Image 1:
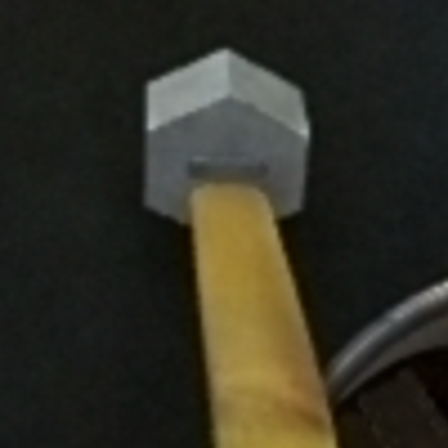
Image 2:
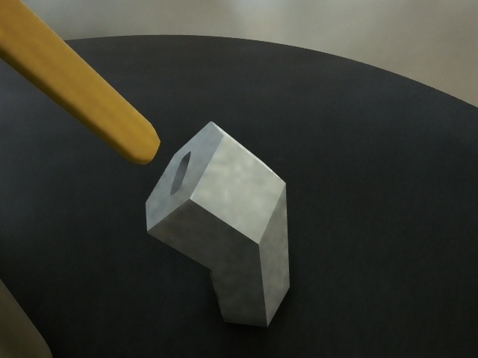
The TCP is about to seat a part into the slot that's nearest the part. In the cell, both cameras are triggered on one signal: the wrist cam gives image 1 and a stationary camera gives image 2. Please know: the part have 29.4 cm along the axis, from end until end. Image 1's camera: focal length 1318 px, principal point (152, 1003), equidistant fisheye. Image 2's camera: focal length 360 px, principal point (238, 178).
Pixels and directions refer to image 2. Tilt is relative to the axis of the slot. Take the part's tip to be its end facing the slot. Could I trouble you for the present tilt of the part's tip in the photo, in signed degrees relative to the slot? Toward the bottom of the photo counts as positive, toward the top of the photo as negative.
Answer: +5°

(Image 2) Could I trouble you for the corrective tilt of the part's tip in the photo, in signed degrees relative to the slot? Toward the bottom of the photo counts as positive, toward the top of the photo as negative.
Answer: -5°

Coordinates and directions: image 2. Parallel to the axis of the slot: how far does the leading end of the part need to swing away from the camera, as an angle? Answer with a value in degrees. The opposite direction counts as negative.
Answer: -6

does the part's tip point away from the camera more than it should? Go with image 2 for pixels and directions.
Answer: yes

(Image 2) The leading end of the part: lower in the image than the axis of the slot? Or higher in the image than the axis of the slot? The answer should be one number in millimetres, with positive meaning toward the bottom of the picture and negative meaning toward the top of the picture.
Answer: 0
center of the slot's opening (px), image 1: (225, 170)
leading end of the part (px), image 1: (227, 191)
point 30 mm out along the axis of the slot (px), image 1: (230, 225)
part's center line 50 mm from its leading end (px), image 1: (240, 270)
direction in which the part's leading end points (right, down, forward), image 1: [-0.02, -0.85, 0.53]
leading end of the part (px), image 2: (152, 152)
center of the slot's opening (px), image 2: (180, 172)
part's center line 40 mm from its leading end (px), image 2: (52, 68)
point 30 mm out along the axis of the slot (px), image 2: (109, 123)
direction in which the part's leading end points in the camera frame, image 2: [0.63, 0.60, 0.50]
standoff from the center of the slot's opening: 13 mm
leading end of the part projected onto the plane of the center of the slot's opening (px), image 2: (181, 171)
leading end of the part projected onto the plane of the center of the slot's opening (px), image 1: (225, 169)
